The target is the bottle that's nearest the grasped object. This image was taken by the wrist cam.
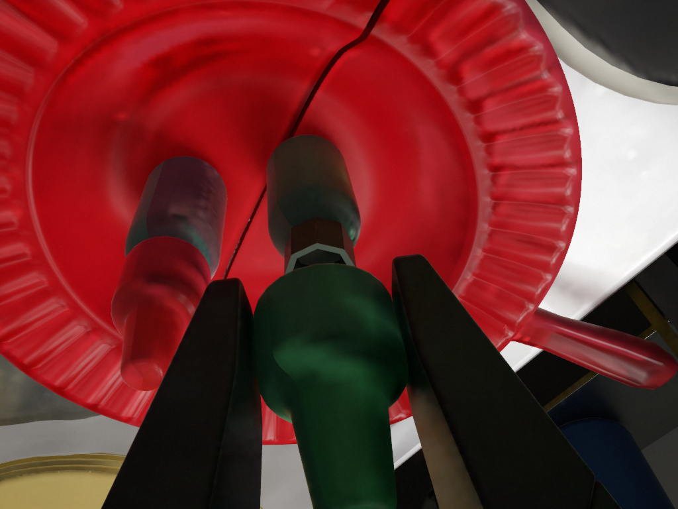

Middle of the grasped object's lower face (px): [323, 310]
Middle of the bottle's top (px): [320, 273]
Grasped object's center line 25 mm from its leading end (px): [339, 470]
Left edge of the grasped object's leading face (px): [252, 317]
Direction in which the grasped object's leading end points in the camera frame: [-0.09, -0.65, 0.75]
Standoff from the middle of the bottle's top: 37.7 mm
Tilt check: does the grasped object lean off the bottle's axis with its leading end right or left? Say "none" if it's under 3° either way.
none
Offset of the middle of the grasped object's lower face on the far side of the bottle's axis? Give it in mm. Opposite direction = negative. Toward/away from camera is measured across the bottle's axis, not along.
-20.9
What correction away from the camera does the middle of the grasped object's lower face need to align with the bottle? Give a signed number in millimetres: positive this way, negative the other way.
20.9
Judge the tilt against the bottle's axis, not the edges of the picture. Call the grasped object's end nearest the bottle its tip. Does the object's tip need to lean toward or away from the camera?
It needs to lean away from the camera.
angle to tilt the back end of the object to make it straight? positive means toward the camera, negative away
+6°
